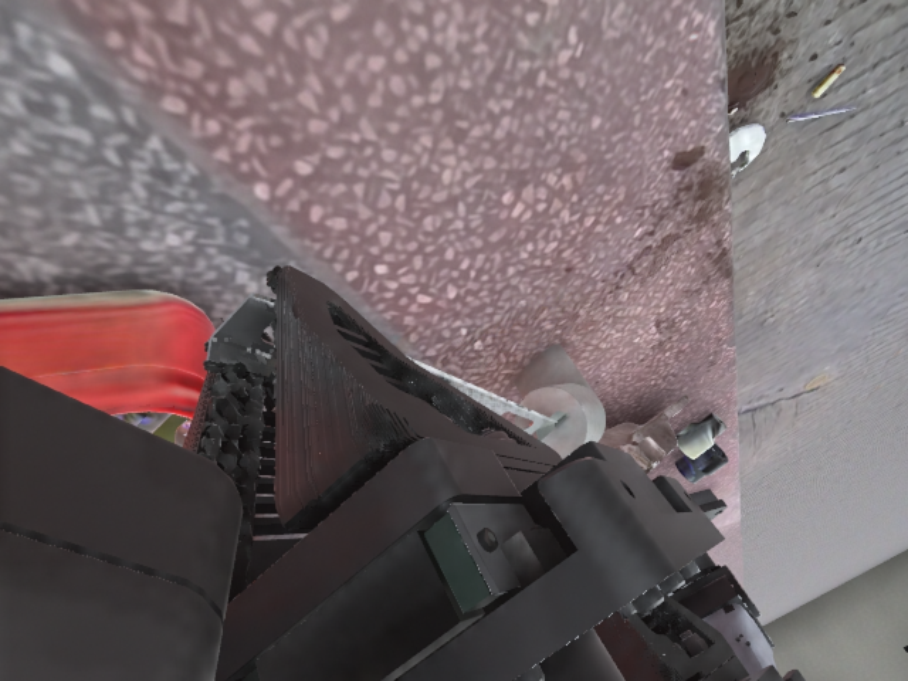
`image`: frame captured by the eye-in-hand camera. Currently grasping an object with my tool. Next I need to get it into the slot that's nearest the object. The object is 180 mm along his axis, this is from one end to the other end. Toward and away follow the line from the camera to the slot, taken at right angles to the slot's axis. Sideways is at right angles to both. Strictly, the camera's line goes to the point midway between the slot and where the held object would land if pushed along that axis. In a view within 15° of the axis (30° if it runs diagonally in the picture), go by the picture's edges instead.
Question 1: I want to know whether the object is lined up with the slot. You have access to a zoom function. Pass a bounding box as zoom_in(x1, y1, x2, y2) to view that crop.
zoom_in(490, 360, 640, 510)
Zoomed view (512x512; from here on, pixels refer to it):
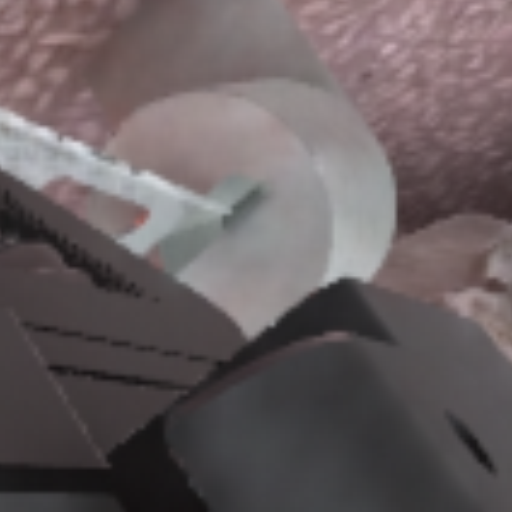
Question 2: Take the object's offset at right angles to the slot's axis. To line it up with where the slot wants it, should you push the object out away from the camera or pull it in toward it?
Pull in
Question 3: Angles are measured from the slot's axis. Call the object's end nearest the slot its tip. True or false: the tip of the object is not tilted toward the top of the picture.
True
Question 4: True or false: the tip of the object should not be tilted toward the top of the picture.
False
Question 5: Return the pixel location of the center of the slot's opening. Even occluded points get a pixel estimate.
(205, 220)
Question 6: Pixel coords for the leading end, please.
(168, 245)
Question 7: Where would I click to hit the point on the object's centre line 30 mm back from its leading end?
(83, 214)
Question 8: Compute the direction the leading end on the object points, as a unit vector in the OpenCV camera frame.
[0.52, 0.28, 0.81]
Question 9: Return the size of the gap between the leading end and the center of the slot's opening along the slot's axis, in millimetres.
6.9 mm
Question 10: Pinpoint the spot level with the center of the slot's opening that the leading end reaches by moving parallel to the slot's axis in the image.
(185, 239)
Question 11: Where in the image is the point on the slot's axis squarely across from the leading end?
(189, 226)
